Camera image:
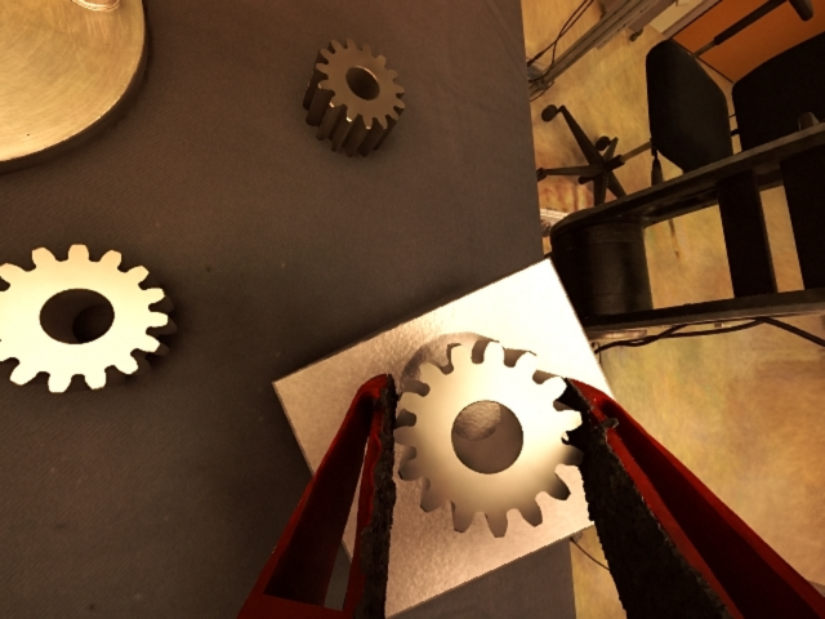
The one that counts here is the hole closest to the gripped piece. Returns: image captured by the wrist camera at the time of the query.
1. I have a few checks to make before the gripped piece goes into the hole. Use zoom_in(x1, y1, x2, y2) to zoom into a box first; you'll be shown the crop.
zoom_in(330, 310, 570, 550)
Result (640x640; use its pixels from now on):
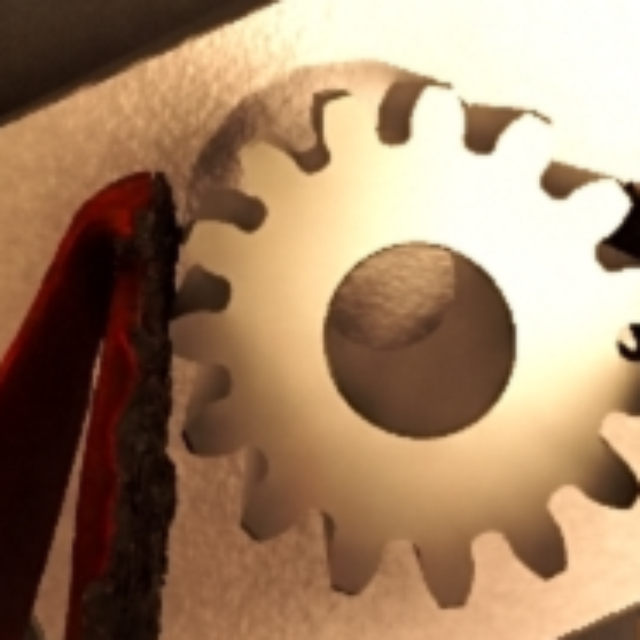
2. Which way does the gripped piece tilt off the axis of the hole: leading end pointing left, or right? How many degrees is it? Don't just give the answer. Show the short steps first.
Leading end at (383, 277)
20 mm back along its center line: (410, 323)
If it were straight, that would be at (421, 339)
The difference has a component of 10.5 px left
At about 11.51 px/mm, that's 10.5 / 11.51 = 0.9 mm
Its rear end leans asin(0.9 / 20) = 3° that way, so its leading end points right
Answer: 3° right
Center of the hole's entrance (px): (354, 232)
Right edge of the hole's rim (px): (528, 232)
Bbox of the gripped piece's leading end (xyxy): [188, 81, 580, 478]
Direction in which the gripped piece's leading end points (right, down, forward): [0.05, 0.09, 0.99]
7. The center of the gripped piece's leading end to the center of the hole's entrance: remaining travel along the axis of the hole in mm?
Can't tell exactly when looking along the axis: probably 15 to 29 mm. A look from the side would settle it.
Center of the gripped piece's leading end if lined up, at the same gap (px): (381, 277)
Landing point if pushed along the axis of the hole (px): (356, 232)
